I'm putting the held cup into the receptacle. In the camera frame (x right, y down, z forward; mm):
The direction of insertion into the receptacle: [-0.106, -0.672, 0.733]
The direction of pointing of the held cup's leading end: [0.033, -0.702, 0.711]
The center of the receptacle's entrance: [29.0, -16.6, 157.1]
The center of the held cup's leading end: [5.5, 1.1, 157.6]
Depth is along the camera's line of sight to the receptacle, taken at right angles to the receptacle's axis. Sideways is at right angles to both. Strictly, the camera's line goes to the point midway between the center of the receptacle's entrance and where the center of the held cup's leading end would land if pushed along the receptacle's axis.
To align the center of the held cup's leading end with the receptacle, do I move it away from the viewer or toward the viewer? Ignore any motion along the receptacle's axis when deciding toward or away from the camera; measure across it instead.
toward

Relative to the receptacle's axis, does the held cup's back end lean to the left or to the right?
left

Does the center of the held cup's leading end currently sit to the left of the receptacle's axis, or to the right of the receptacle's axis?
left
